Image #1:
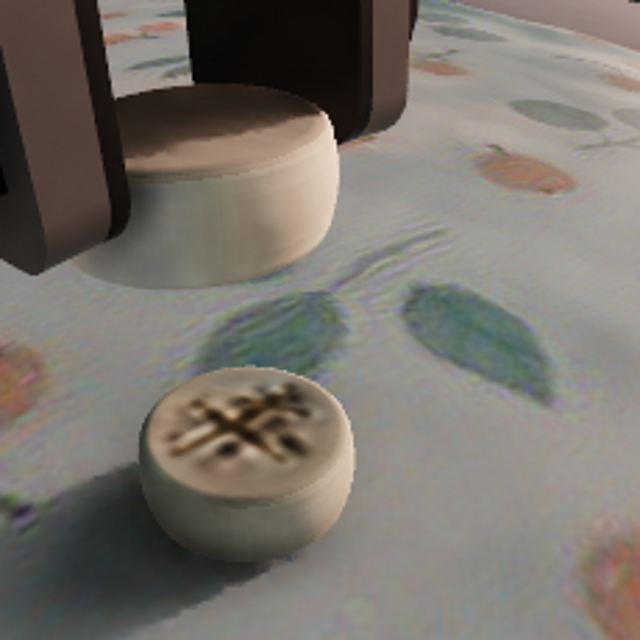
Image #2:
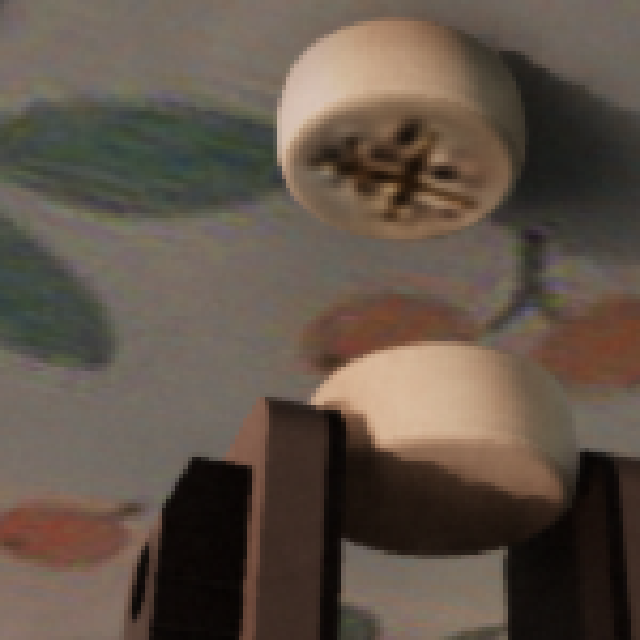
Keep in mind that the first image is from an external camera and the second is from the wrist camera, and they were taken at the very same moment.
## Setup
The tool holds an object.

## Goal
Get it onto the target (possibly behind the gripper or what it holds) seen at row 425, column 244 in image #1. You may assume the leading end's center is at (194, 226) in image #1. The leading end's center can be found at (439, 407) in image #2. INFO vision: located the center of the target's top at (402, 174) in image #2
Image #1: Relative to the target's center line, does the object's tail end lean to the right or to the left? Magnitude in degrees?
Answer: 0 deg
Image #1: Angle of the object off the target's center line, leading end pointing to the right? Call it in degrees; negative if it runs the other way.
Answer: 0
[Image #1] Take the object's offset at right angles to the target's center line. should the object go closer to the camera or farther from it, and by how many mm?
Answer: farther from the camera, 2.1 mm
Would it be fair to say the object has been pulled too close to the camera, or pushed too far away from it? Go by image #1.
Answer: pulled
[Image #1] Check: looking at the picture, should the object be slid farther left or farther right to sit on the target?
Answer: Farther right
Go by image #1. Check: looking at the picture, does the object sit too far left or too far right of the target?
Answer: Too far left
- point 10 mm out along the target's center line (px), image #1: (239, 352)
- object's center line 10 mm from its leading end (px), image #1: (183, 120)
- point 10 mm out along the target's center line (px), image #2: (401, 257)
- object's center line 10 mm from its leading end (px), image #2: (442, 503)
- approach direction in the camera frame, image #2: [-0.03, -0.87, 0.49]
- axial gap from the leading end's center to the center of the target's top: 2.57 cm
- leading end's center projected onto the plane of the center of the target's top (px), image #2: (436, 185)
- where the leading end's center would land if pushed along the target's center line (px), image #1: (215, 440)
